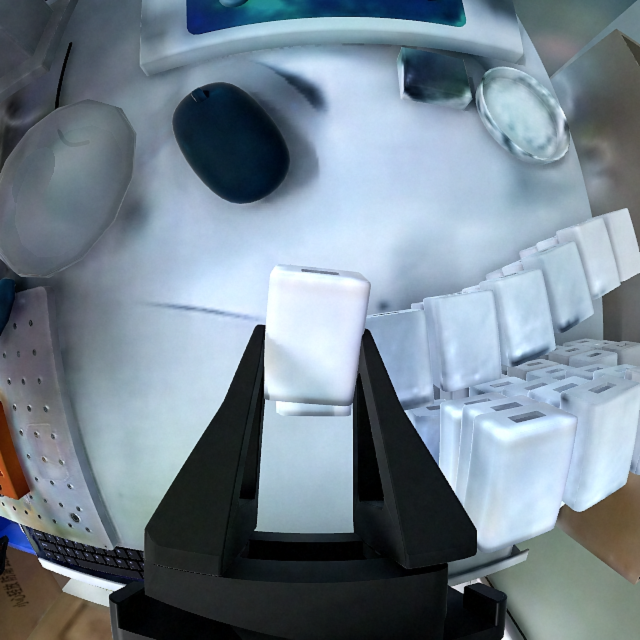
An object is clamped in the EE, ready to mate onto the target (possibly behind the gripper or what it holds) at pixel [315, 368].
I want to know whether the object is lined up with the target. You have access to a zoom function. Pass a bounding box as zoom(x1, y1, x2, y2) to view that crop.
zoom(160, 190, 450, 480)
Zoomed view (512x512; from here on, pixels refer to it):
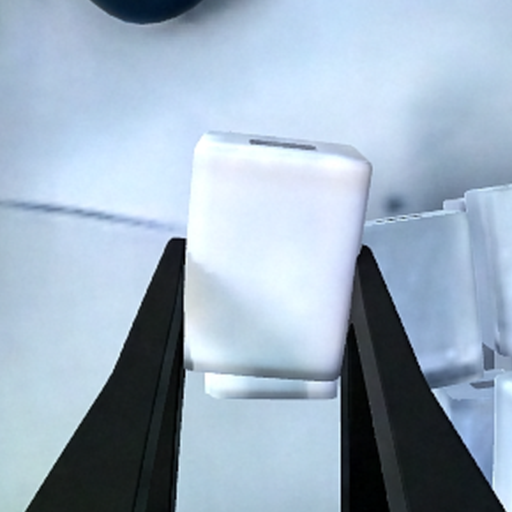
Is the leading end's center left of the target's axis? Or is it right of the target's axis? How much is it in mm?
Left, 1 mm
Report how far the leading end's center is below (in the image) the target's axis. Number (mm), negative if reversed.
-21
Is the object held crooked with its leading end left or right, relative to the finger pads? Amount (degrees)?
0 deg
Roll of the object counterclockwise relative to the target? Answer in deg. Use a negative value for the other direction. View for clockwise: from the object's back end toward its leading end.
-6
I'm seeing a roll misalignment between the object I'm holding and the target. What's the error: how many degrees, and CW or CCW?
6° CW
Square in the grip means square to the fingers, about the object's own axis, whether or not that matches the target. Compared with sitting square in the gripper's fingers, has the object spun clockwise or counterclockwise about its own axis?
Clockwise
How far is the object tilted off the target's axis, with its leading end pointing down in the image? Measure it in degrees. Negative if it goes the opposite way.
-16
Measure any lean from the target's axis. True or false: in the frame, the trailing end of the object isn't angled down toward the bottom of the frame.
False
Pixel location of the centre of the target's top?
(273, 315)
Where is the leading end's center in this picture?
(269, 236)
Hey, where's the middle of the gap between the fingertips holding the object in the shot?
(268, 253)
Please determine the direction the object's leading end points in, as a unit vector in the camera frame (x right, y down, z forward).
[-0.04, -0.32, 0.95]
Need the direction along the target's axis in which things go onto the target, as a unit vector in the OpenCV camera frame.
[-0.03, -0.05, 1.00]
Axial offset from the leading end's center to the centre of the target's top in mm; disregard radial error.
Hard to tell when looking along the axis: probably 2 to 17 mm. A side view would settle it.
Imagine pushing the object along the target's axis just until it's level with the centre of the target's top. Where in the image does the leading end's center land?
(269, 233)
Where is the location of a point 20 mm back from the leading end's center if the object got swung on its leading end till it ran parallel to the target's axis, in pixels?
(269, 242)
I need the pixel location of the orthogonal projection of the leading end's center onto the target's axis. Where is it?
(274, 326)
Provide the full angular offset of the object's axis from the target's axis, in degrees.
16 deg
